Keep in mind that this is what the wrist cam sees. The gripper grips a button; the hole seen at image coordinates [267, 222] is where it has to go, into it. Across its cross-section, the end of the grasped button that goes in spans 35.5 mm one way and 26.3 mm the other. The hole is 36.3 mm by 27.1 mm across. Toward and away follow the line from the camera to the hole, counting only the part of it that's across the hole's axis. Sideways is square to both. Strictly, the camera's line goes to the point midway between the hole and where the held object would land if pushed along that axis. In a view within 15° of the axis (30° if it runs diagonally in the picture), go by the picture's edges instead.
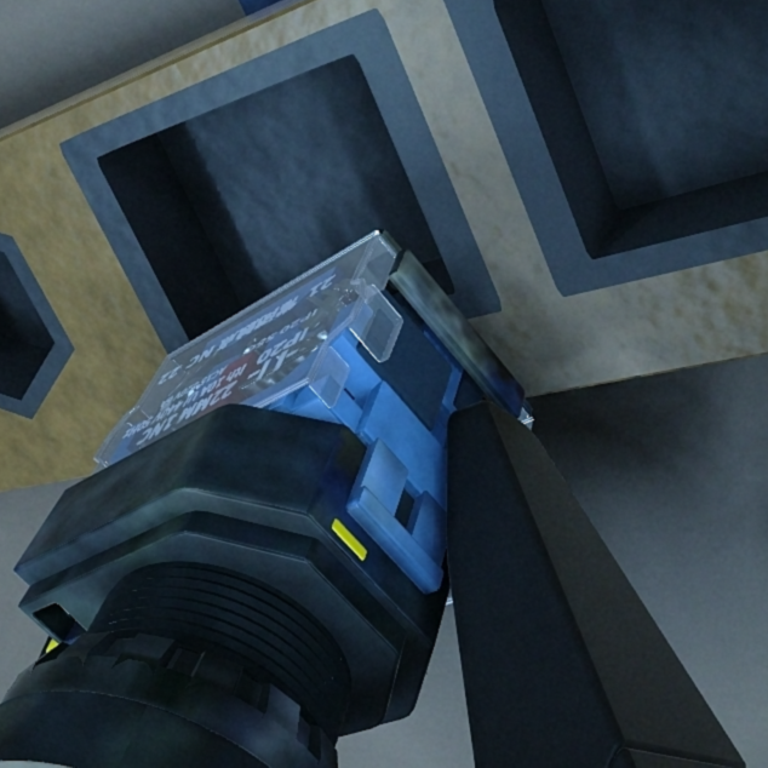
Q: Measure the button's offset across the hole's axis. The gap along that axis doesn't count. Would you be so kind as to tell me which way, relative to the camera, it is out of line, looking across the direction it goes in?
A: Away from the camera

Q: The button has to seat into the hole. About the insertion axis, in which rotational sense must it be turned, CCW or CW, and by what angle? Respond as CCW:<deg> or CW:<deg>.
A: CW:12

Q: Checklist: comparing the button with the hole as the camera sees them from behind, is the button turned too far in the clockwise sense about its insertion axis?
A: No

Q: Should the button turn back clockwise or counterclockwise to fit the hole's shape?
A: clockwise

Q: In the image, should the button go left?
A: Yes

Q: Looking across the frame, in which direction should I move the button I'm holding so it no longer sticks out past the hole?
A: To the left.

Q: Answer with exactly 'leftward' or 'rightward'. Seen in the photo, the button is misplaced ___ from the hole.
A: rightward

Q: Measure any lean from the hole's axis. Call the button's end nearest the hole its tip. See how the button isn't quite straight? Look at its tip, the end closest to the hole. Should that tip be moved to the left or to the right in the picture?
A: Right

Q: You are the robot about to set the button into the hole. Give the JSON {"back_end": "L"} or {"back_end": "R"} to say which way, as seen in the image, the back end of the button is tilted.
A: {"back_end": "R"}

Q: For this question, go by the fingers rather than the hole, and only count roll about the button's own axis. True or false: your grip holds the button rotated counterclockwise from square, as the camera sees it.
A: True
